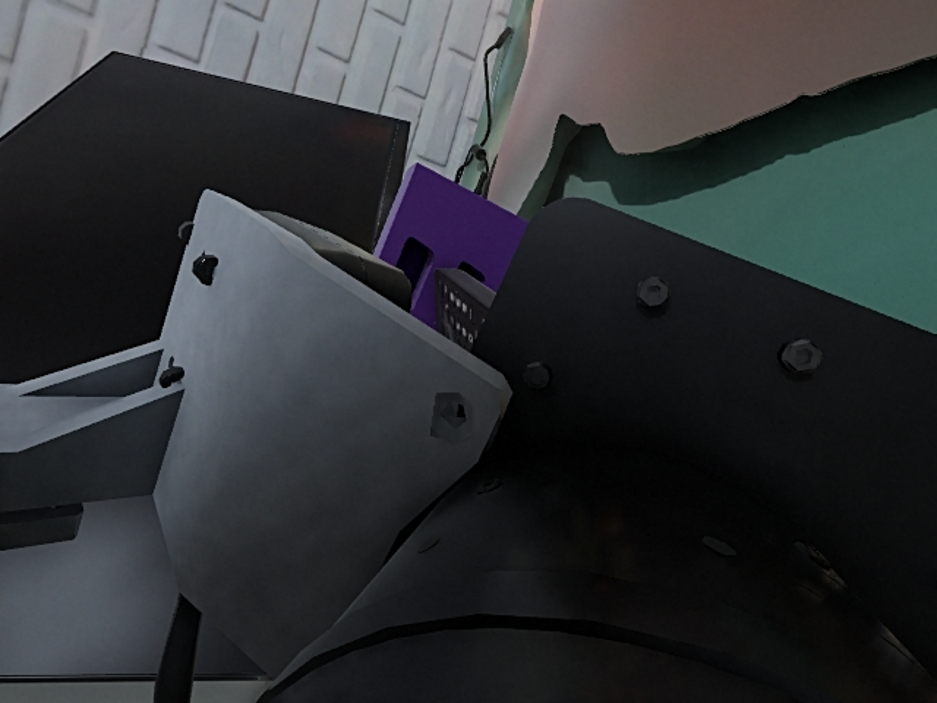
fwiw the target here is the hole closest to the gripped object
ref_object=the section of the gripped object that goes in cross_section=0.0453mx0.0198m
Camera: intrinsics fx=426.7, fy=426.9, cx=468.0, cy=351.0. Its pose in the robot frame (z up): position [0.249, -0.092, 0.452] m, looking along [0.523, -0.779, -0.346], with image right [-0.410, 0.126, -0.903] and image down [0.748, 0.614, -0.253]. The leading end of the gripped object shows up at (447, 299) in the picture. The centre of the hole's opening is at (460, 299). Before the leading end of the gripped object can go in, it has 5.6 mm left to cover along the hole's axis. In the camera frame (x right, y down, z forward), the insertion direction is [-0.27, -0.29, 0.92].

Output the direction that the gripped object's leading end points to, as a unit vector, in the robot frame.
[0.28, -0.94, 0.18]
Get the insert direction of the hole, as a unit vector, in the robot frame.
[0.37, -0.93, 0.00]
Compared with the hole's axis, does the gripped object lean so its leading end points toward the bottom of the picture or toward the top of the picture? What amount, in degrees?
up, 8°
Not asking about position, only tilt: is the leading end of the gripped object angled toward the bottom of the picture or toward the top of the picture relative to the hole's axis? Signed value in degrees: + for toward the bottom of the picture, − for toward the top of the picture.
-8
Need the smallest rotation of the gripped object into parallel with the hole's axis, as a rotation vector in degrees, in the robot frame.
[10, 4, 5]
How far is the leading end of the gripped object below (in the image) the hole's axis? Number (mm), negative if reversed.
-1.4
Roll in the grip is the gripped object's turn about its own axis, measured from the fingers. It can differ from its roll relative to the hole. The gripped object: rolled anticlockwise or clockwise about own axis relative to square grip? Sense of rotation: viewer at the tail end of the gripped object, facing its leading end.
anticlockwise
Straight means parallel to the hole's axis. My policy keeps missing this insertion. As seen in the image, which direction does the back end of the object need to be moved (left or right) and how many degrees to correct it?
Left, 8 degrees
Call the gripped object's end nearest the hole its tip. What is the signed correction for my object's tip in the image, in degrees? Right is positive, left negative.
8°
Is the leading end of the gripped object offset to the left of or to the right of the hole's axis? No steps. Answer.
left
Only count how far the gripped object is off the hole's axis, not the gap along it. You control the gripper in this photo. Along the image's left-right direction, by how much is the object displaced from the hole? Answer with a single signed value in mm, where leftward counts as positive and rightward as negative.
+10.4 mm
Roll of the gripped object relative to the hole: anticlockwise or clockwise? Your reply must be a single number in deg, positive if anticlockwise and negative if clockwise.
+28
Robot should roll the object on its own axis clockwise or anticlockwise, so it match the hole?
clockwise
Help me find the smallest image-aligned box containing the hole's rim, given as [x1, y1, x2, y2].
[434, 262, 484, 331]
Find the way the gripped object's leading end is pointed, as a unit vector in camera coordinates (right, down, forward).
[-0.40, -0.42, 0.82]
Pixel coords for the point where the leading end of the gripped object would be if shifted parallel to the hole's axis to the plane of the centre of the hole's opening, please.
(445, 298)
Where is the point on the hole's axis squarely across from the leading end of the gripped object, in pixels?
(463, 301)
